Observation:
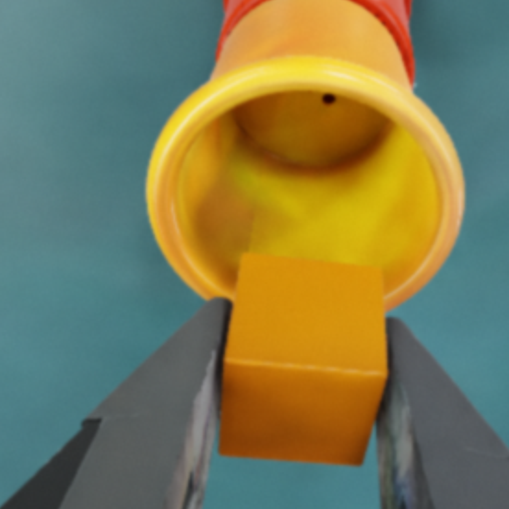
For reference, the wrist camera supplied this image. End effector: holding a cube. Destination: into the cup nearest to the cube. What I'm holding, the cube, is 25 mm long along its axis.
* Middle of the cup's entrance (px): (306, 217)
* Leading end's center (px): (305, 307)
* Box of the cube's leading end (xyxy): [234, 249, 382, 357]
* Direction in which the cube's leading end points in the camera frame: [-0.02, -0.64, 0.77]
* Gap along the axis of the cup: 11 mm
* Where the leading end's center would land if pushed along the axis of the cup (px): (306, 271)
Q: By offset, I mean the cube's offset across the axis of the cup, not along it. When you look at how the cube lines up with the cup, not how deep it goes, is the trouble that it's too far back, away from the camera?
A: Yes
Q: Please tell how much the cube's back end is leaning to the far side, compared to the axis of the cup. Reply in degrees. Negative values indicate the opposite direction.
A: 4.7
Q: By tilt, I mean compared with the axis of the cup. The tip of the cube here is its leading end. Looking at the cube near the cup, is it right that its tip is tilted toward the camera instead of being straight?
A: Yes
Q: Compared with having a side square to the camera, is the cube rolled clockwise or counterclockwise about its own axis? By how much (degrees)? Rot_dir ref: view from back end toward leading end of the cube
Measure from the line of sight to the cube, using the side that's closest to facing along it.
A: Clockwise, 3.9°
